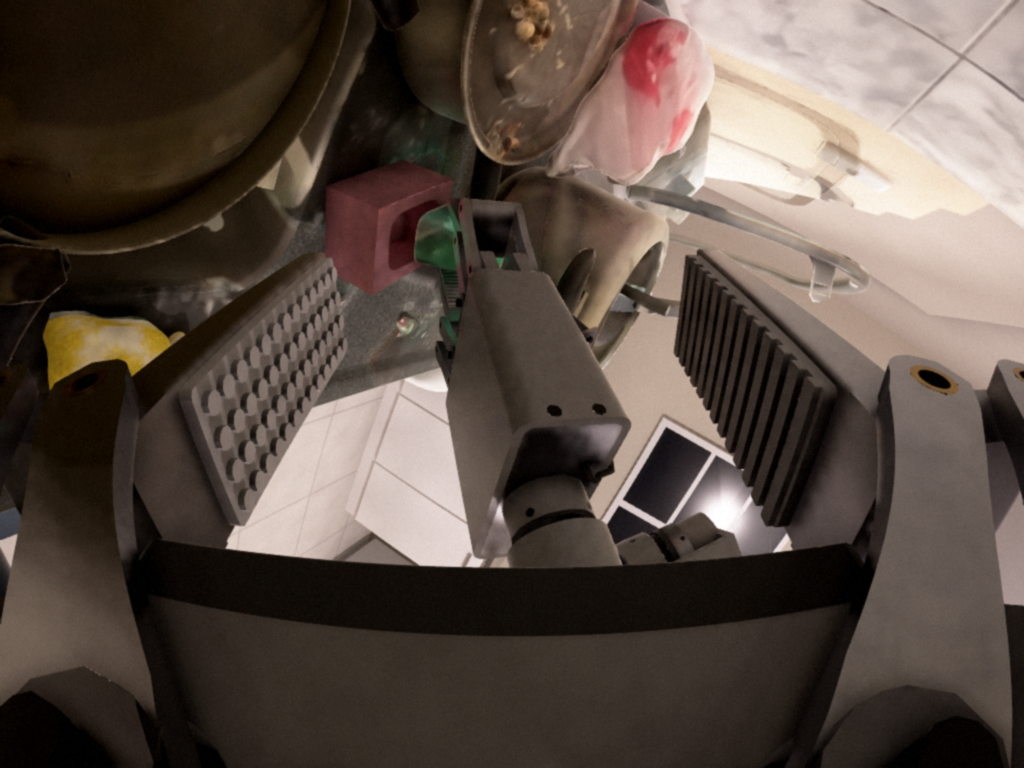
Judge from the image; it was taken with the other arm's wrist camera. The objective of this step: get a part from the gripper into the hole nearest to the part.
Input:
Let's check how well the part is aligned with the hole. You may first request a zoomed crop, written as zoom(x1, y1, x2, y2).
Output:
zoom(360, 150, 510, 300)
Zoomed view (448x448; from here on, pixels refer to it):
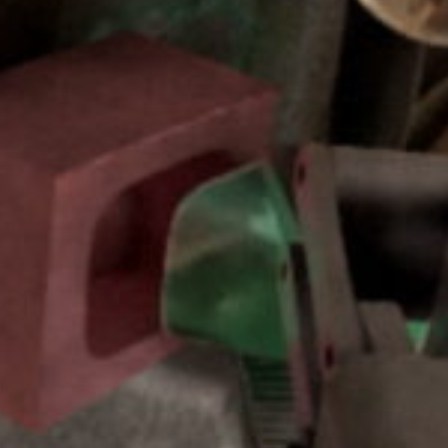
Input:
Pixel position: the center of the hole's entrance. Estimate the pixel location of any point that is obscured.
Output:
x=160, y=254
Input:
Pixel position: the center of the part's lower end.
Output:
x=231, y=244
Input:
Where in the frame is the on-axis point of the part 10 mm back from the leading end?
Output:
x=264, y=262
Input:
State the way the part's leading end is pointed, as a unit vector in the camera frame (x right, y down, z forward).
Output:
[-0.82, -0.51, 0.27]
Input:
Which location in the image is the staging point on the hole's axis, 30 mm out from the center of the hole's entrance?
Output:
x=269, y=305
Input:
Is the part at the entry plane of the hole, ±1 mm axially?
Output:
no
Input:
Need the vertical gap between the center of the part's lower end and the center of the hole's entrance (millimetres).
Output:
6.4 mm
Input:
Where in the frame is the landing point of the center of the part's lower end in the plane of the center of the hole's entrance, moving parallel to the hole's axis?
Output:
x=209, y=234
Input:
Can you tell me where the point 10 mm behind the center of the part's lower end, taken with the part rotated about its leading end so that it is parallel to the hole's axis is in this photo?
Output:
x=266, y=261
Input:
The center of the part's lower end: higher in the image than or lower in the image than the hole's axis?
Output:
higher
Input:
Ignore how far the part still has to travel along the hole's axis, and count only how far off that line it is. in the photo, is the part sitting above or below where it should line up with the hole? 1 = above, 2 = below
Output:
1
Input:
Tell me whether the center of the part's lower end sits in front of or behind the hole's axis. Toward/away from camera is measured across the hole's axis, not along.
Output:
behind
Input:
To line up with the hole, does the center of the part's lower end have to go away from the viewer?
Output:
no
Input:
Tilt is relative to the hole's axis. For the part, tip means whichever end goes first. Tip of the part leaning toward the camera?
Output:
No
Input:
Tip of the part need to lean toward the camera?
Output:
Yes
